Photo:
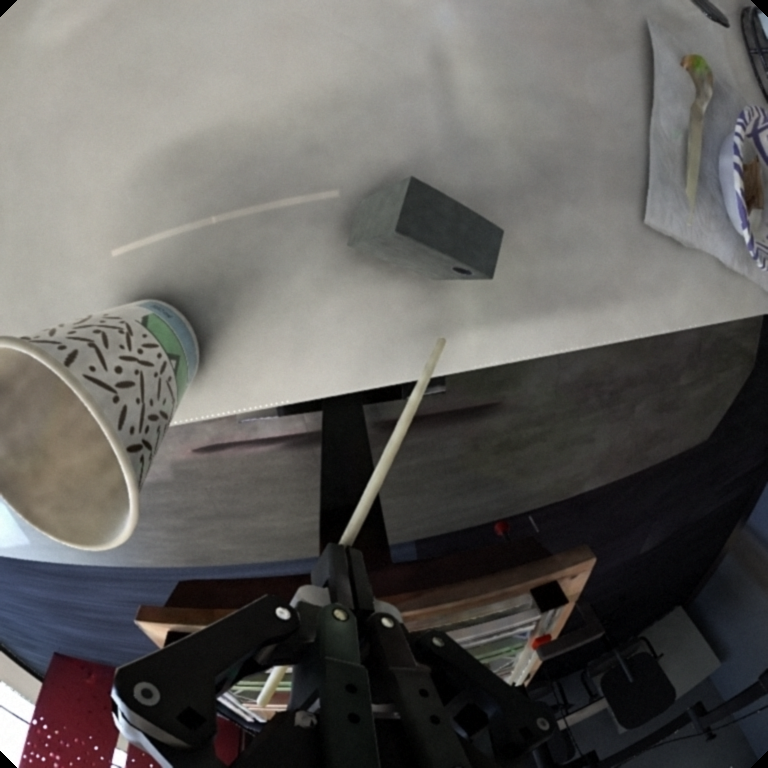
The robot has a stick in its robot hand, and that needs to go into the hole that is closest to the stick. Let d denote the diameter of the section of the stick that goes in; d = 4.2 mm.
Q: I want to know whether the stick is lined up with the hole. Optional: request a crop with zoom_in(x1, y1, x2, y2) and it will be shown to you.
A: zoom_in(380, 250, 540, 410)
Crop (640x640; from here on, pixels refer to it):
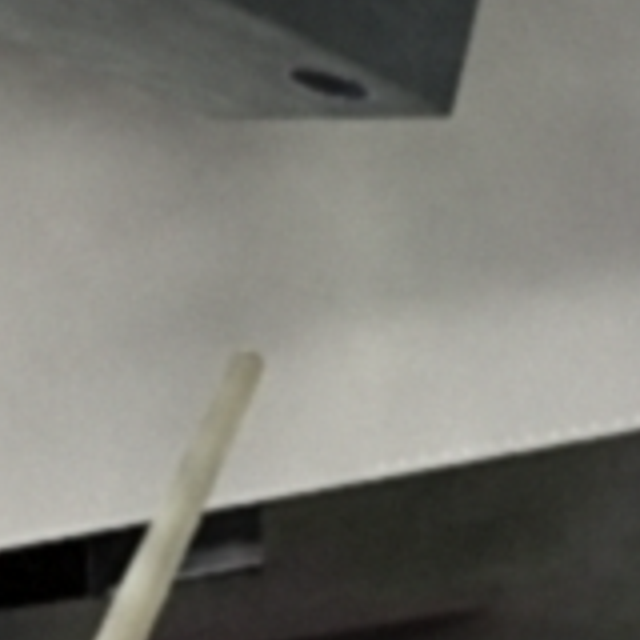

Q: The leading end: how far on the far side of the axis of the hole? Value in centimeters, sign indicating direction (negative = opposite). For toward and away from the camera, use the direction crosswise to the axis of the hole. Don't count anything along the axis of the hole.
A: +0.16

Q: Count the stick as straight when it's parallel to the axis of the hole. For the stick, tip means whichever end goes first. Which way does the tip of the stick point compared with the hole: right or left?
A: Right

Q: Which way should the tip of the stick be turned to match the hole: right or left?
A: Left

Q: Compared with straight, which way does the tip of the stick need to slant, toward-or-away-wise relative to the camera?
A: Toward the camera

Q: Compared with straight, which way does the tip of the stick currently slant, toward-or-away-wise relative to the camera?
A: Away from the camera
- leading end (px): (251, 354)
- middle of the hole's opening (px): (329, 84)
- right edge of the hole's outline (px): (370, 95)
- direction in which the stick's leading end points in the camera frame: [0.43, -0.90, 0.04]
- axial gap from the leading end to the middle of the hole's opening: 2.92 cm
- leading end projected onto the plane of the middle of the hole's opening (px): (323, 86)
